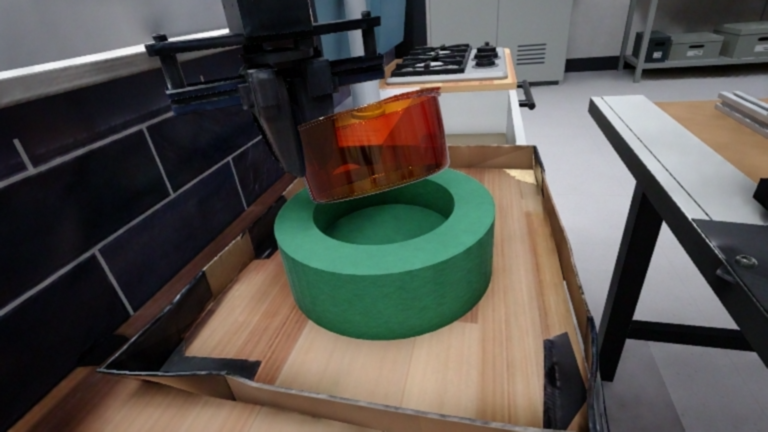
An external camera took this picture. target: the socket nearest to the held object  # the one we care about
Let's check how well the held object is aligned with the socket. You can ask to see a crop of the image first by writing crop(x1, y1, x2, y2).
crop(250, 90, 480, 320)
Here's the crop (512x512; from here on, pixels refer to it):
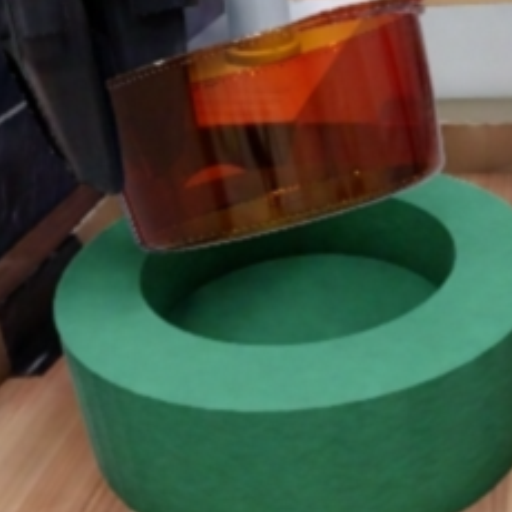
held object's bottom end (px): (292, 209)
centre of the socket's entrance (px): (296, 255)
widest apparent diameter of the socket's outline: 318 px
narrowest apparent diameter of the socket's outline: 153 px
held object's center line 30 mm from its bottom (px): (260, 90)
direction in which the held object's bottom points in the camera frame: [0.26, 0.95, 0.18]
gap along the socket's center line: 0.0146 m
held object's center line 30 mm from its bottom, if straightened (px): (278, 92)
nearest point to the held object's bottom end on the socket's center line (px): (290, 204)
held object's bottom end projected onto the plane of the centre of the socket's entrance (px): (297, 260)
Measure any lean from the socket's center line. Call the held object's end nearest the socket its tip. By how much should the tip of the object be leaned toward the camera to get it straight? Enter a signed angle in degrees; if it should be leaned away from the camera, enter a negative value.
-20°
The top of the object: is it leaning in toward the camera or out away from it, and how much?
Out away from the camera, 20 degrees
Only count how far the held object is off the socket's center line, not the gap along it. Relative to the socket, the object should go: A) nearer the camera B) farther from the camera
B
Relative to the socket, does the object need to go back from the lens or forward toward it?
Back from the lens, 2.8 mm.
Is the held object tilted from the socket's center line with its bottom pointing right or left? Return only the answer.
right
